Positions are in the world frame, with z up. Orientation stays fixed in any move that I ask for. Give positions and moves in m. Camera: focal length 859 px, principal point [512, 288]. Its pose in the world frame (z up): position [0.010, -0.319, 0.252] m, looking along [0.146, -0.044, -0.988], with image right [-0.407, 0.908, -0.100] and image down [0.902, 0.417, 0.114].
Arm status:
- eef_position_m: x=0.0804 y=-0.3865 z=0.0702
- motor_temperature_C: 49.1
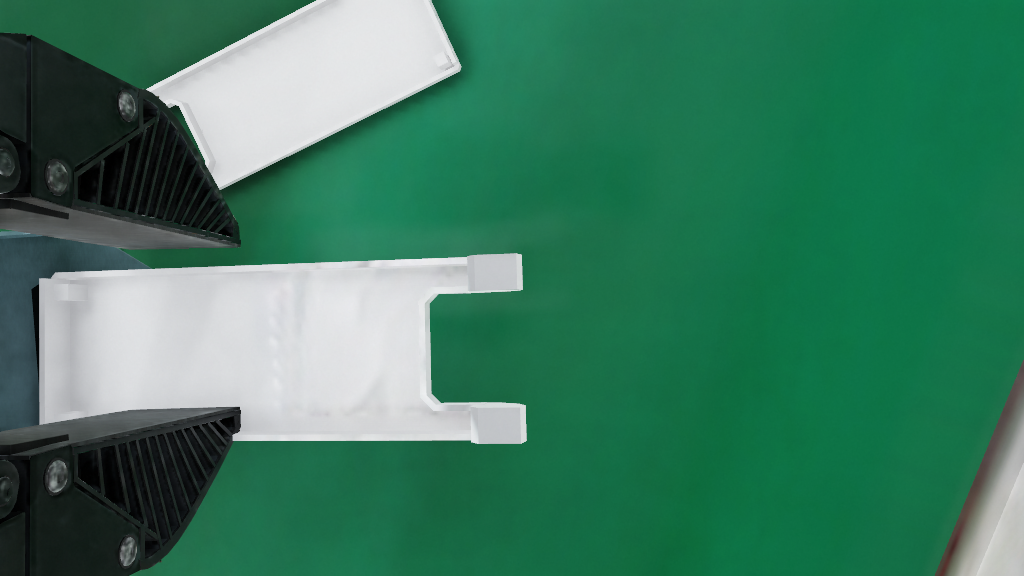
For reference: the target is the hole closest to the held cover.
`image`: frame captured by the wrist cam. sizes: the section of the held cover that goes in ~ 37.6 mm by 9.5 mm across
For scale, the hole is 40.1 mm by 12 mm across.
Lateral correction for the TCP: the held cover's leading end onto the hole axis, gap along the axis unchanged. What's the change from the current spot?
x=0.0025 y=0.0012 z=-0.0011
